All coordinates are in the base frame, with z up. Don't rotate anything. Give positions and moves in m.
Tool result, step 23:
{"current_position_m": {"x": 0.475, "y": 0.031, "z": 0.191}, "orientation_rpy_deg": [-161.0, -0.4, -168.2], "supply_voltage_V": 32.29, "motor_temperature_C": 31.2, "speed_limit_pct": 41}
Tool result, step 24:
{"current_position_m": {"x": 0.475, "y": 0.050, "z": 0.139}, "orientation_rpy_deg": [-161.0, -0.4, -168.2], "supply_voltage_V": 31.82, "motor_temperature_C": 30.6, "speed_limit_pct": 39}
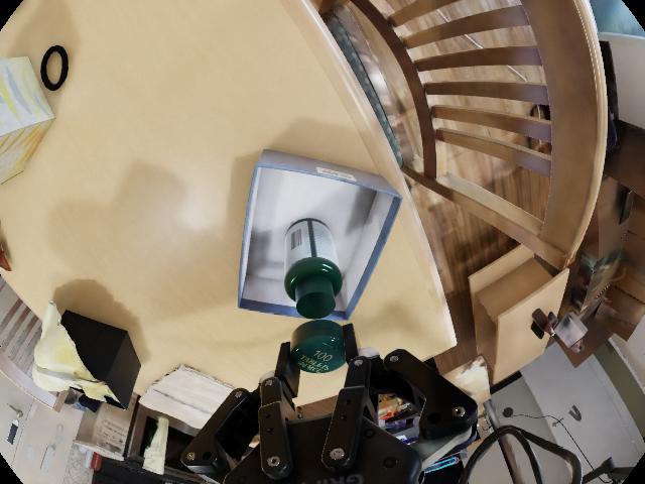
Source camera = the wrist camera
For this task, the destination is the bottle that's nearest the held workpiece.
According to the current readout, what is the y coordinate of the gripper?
0.050 m
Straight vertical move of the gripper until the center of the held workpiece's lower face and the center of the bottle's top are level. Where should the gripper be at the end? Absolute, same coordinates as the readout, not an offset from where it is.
{"x": 0.475, "y": 0.050, "z": 0.109}
